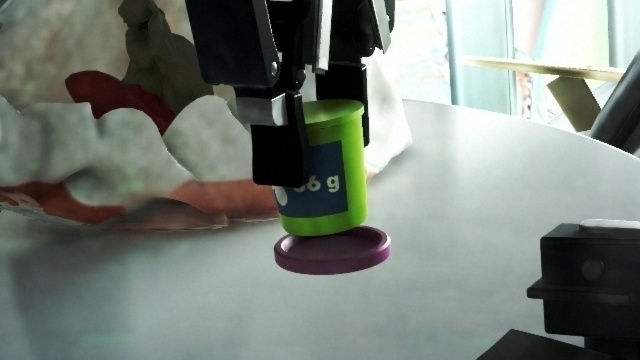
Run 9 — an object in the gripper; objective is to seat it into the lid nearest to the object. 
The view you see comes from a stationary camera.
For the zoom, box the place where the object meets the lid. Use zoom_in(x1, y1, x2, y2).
zoom_in(220, 50, 460, 290)
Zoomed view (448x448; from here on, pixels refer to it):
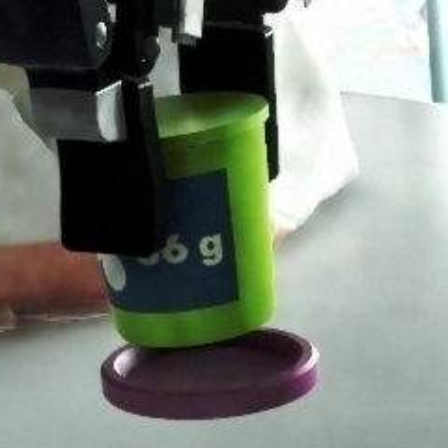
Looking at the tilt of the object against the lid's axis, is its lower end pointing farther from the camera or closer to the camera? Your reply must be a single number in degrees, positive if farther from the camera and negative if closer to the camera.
-1
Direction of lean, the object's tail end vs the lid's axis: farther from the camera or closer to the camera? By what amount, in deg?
Farther, 1 deg
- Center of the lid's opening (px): [209, 357]
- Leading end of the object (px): [196, 322]
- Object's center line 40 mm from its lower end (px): [170, 145]
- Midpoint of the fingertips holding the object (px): [179, 225]
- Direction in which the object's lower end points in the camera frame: [0.14, 0.96, 0.23]
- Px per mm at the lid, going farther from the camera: 1.3
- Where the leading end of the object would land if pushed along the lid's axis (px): [199, 355]
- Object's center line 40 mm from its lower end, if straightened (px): [182, 144]
